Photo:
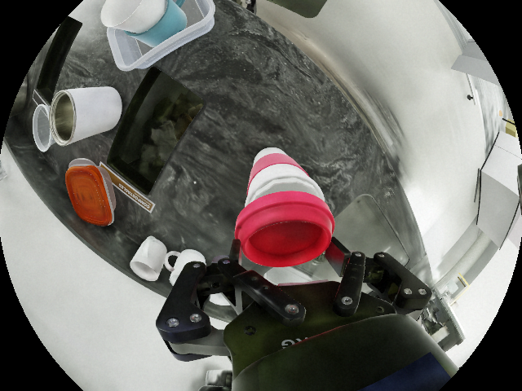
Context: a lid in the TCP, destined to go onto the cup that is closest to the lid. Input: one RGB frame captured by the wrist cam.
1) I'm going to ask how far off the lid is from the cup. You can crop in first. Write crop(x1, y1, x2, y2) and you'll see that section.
crop(210, 120, 380, 290)
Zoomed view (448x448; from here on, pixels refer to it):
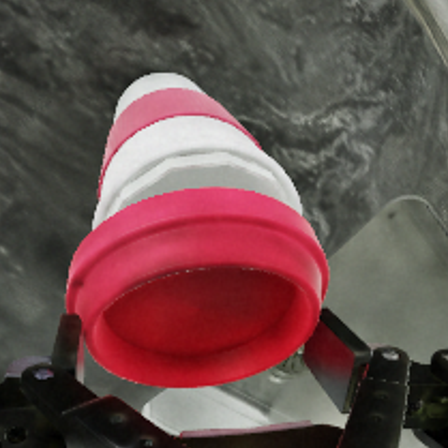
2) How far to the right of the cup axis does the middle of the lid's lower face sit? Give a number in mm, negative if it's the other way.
-5.6
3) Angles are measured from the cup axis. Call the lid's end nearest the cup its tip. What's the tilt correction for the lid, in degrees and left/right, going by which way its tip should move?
5° left
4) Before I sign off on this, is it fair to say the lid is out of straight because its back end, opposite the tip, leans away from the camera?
Yes
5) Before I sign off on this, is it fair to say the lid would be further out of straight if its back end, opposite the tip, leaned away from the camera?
Yes
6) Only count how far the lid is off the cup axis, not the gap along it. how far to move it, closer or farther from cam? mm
farther, 4.9 mm
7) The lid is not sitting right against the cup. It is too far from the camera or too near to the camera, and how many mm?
Too near to the camera, by 4.9 mm.
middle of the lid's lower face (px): (196, 283)
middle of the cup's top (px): (204, 255)
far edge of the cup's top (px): (222, 325)
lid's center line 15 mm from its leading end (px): (201, 318)
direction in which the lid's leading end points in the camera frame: [-0.03, -0.67, 0.74]
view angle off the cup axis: 36°
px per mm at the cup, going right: 2.5
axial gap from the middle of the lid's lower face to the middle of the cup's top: 21.7 mm
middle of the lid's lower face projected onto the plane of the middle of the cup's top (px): (188, 249)
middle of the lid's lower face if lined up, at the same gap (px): (214, 289)
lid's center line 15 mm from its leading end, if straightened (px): (203, 310)
